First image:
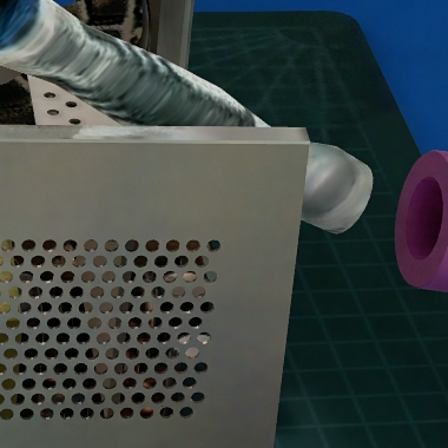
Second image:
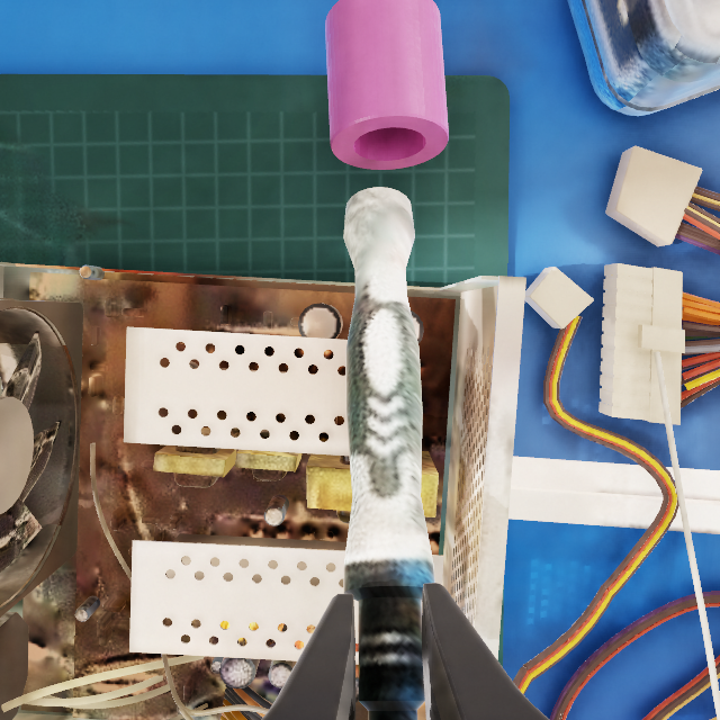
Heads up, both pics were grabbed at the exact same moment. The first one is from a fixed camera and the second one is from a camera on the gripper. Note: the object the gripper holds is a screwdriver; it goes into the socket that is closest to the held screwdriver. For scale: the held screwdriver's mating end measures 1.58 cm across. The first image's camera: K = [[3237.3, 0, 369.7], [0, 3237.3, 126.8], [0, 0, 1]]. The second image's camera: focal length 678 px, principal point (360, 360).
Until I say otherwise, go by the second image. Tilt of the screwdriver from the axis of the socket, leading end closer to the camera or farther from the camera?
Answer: farther
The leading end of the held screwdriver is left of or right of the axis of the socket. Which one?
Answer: left
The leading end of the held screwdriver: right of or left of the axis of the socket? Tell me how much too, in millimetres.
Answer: left, 3 mm
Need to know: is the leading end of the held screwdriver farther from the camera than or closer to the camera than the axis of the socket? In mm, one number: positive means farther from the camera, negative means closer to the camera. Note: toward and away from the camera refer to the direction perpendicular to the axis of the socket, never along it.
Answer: 0
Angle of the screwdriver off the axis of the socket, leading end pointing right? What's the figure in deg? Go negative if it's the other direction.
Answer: 1
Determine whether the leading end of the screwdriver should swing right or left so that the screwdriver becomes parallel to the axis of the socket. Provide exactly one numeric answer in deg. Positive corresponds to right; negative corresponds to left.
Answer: -1
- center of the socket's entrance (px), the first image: (424, 218)
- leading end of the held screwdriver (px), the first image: (351, 200)
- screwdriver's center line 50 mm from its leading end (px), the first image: (144, 93)
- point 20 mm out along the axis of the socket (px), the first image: (331, 204)
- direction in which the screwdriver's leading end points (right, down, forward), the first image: [0.78, 0.41, 0.48]
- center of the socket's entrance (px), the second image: (389, 145)
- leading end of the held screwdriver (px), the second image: (378, 206)
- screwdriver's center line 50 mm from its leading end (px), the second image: (383, 410)
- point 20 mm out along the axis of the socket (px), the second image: (394, 228)
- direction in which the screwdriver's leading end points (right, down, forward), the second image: [-0.01, -0.90, 0.44]
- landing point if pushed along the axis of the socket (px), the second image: (375, 146)
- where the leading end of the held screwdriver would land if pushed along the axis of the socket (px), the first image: (418, 210)
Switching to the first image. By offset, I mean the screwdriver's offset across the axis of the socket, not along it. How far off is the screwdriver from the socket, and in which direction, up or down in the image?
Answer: 1 mm up
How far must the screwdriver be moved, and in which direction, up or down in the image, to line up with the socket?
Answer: 1 mm down
